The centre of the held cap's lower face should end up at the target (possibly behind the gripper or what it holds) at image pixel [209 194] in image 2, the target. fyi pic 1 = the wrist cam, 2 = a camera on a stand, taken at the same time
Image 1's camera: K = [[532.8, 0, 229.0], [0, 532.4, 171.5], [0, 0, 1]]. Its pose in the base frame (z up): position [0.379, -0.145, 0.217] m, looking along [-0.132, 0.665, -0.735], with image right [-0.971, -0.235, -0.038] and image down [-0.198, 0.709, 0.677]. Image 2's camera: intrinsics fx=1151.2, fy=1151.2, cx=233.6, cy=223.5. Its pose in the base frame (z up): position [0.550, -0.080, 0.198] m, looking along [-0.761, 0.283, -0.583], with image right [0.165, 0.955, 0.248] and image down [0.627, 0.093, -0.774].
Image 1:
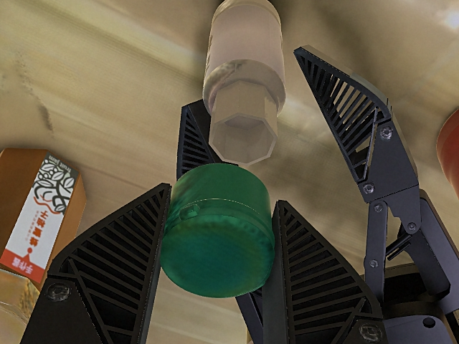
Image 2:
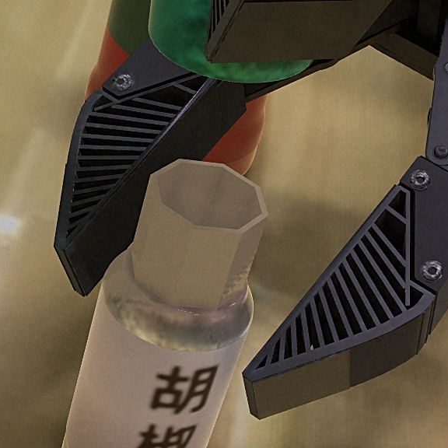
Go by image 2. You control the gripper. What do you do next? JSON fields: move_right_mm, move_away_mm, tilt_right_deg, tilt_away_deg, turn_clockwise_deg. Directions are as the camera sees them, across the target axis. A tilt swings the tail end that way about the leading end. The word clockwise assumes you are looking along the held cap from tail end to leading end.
{"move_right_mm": 4.6, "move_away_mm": 10.7, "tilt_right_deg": 6, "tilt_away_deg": 3, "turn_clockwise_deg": 0}
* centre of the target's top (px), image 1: (242,140)
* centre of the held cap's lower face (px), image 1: (220,203)
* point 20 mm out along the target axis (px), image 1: (241,174)
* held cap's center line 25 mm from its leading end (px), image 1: (216,258)
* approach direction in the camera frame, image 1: [0.04, -0.68, 0.74]
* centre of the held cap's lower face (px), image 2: (233,37)
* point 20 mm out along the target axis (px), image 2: (231,121)
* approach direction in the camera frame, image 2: [-0.25, 0.77, 0.58]
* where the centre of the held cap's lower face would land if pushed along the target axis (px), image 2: (182,215)
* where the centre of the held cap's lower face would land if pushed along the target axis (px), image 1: (226,121)
